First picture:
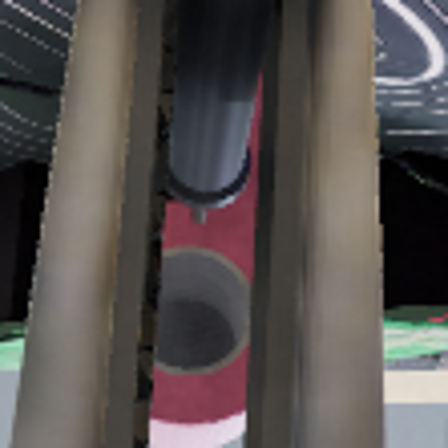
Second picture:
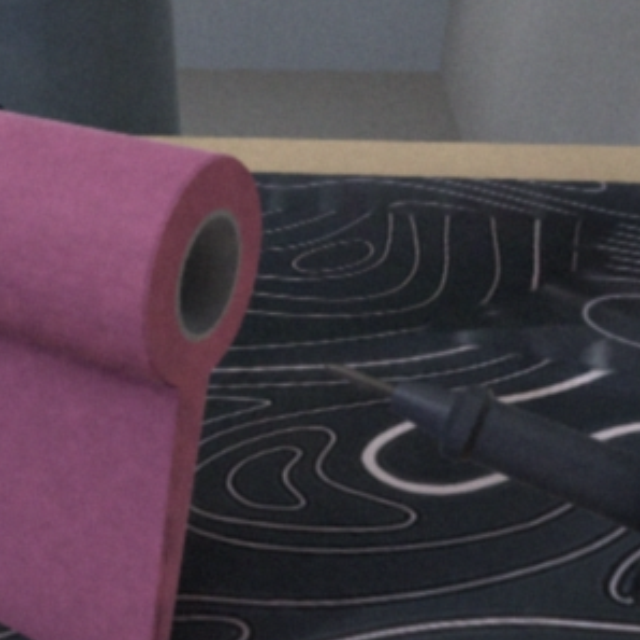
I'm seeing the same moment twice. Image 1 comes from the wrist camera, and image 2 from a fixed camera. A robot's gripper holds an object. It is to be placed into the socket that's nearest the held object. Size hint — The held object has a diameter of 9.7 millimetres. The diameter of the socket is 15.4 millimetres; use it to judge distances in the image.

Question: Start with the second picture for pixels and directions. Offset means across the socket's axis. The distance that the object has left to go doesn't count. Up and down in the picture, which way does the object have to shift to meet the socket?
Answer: Up
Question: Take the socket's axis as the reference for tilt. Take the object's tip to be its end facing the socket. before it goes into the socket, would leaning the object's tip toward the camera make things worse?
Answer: yes
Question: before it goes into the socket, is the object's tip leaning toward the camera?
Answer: yes
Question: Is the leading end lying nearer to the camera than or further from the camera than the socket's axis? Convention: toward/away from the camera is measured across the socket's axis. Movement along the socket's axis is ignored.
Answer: further
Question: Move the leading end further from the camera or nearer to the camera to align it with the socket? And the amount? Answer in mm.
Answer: nearer, 4.6 mm
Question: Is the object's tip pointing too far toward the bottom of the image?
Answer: No
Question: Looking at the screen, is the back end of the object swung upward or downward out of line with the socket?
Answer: downward
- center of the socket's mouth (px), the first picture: (188, 310)
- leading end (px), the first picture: (197, 222)
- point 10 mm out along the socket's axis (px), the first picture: (189, 297)
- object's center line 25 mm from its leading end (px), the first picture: (207, 142)
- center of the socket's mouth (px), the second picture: (210, 276)
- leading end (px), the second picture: (322, 363)
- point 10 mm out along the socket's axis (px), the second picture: (280, 295)
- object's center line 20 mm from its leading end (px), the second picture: (473, 426)
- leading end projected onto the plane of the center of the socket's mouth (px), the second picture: (211, 330)
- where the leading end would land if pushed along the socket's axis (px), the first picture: (195, 250)
